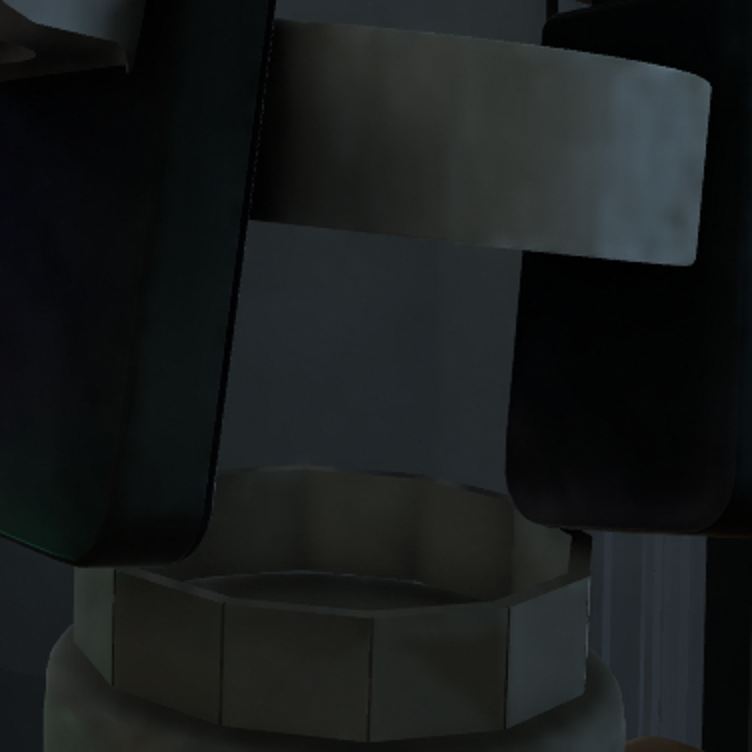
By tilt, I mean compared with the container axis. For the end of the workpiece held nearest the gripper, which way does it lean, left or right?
right
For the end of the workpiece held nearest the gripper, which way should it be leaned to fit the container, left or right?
left
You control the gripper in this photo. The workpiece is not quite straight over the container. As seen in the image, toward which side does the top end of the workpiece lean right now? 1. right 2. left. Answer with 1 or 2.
1
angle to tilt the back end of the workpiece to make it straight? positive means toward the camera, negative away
+9°
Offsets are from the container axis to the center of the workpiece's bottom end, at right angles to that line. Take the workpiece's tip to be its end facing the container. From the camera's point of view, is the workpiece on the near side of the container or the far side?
The near side.
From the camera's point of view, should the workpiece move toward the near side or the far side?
Toward the far side.
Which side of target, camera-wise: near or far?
Near.
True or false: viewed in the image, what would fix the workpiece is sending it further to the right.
False
